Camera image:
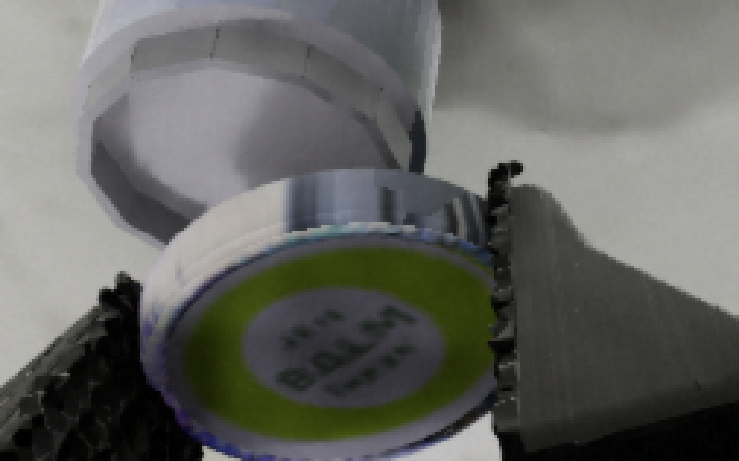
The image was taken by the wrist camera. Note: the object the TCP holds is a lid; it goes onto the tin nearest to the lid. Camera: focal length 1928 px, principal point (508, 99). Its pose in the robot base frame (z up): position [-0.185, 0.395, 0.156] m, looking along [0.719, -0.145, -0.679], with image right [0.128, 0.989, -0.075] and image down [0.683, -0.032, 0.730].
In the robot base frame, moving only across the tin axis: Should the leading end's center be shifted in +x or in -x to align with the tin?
-x
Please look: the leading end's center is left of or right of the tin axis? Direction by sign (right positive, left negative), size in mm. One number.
12.7
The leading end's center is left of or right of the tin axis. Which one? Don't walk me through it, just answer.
Right
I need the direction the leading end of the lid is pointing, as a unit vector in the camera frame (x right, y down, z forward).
[-0.13, -0.71, 0.69]
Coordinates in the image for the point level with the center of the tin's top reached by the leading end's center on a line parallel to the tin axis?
(354, 213)
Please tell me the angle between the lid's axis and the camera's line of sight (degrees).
52
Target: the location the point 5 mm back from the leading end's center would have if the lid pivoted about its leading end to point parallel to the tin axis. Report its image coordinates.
(332, 343)
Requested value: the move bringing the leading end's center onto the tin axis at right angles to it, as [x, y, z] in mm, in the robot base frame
[-6.6, -11.1, 0.0]
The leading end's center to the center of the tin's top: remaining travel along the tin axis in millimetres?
12.2 mm
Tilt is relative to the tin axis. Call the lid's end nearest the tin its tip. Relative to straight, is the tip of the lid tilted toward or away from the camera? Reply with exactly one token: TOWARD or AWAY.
AWAY
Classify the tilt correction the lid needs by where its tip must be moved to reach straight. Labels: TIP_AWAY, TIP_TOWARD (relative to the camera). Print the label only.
TIP_TOWARD
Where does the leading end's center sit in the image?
(339, 304)
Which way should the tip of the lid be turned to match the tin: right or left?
Right
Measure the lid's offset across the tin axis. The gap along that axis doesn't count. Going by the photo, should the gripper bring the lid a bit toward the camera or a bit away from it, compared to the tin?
A bit toward the camera, 2.6 mm.
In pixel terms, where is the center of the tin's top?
(240, 175)
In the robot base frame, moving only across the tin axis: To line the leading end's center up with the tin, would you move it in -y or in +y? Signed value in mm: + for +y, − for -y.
-11.1
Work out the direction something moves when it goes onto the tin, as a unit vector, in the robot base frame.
[0.00, 0.00, -1.00]
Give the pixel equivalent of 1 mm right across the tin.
9.5
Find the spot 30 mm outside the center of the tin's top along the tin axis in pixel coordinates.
(187, 414)
